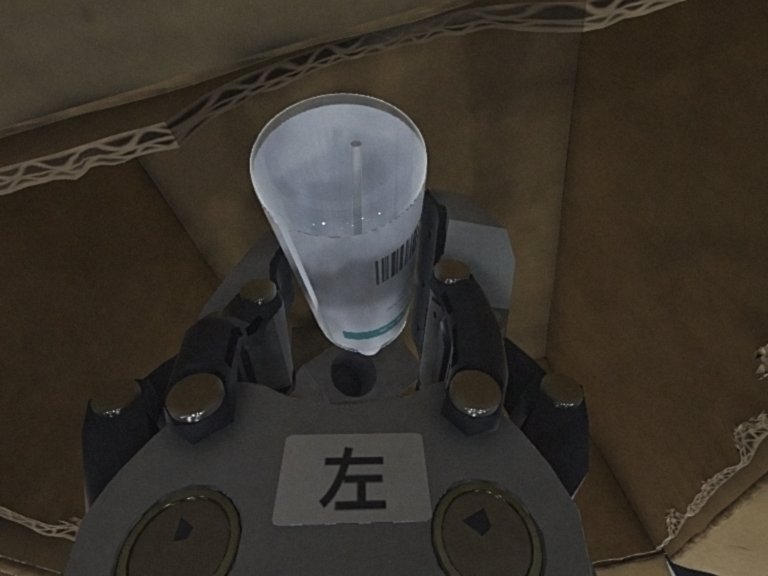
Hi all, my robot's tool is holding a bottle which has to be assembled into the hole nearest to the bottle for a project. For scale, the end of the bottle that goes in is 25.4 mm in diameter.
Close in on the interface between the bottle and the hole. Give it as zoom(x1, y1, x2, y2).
zoom(260, 240, 510, 490)
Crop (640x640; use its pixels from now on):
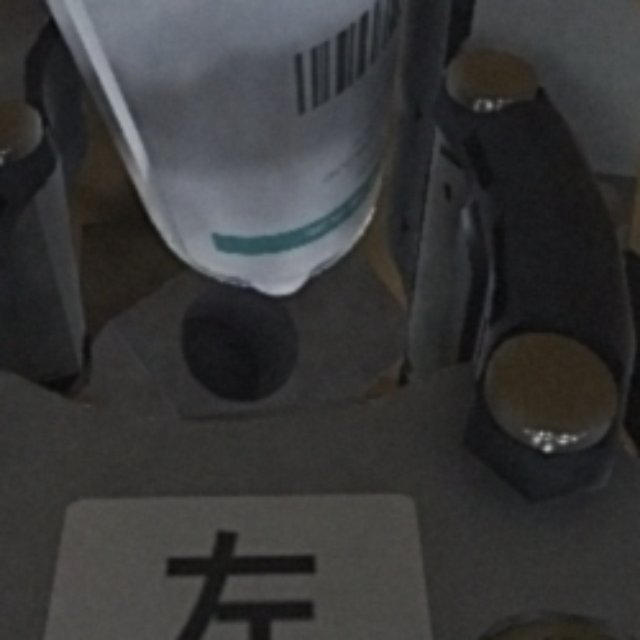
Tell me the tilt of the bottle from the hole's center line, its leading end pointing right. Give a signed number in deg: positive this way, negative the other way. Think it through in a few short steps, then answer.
Leading end at (277, 263)
50 mm back along its center line: (263, 172)
If it were straight, that would be at (376, 164)
The difference has a component of 105.9 px left
At about 5.56 px/mm, that's 105.9 / 5.56 = 19.0 mm
Its back end leans asin(19.0 / 50) = 22° that way, so its leading end points right
=> 22
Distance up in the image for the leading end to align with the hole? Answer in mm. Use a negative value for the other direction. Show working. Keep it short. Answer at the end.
Leading end at (277, 263), hole at (240, 339)
Gap along the axis ≈ 14.8 mm
Pushed straight in, it lands at (255, 285)
Its miss has a component of 56.3 px up in the image
Scale that way ≈ 4.36 px/mm
Offset = 56.3 / 4.36 = 12.9 mm
=> -12.9
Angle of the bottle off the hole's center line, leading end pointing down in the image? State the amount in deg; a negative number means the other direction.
-4
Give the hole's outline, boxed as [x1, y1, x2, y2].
[180, 280, 298, 402]
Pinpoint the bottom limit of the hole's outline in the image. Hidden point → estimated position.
(238, 402)
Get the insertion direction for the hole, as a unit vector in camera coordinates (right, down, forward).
[-0.37, 0.46, 0.81]
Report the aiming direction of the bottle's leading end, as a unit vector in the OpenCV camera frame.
[0.01, 0.43, 0.90]
